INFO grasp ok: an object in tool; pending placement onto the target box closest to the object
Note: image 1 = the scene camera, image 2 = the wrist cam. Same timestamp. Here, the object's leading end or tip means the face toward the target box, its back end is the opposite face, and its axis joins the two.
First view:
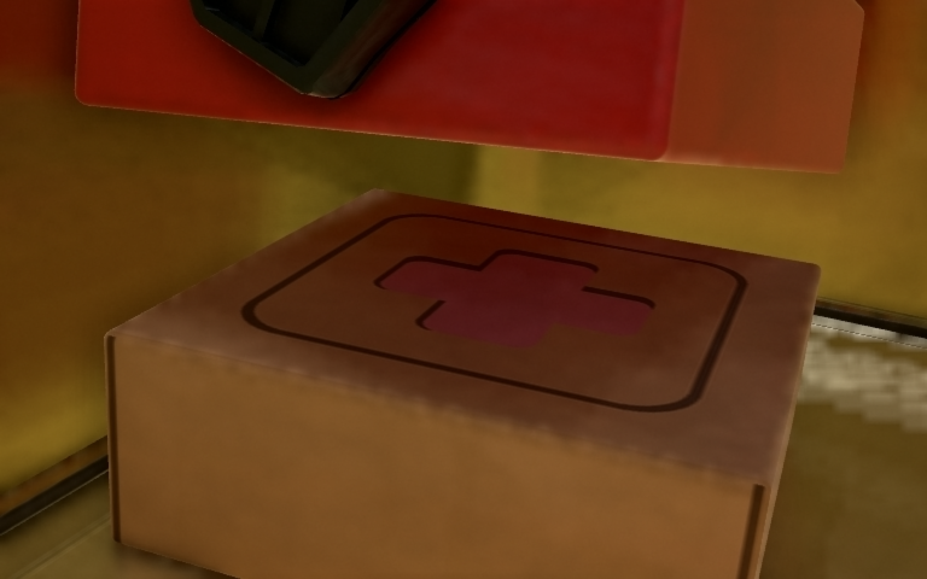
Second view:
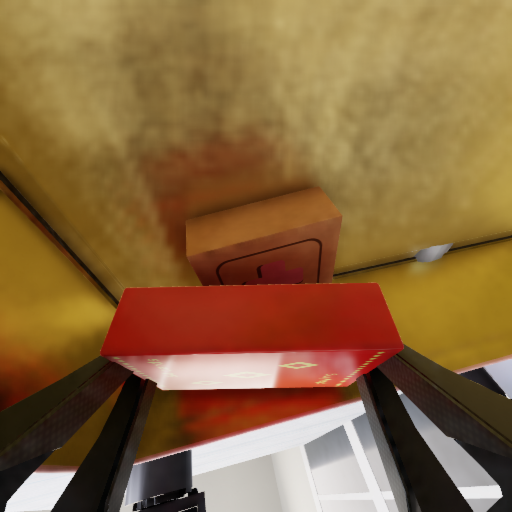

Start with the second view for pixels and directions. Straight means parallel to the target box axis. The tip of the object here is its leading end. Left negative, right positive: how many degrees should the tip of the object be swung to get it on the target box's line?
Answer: -12.4°
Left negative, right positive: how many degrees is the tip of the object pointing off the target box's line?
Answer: 12.4°
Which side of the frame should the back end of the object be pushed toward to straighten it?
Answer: Right
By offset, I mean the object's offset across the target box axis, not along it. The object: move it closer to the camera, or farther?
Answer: Closer
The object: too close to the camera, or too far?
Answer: Too far
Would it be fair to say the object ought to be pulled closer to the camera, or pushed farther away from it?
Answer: pulled
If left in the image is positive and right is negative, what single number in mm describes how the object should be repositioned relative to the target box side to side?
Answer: -12.7 mm
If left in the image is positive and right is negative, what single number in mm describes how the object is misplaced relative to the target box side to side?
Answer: +12.7 mm
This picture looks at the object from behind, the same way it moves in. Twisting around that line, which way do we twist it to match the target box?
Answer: Counterclockwise.
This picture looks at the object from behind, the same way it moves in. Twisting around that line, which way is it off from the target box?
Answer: Clockwise.
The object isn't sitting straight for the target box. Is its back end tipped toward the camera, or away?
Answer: Away
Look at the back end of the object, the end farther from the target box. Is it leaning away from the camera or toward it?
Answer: Away
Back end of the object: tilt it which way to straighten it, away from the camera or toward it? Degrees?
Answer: Toward the camera, 3.2°
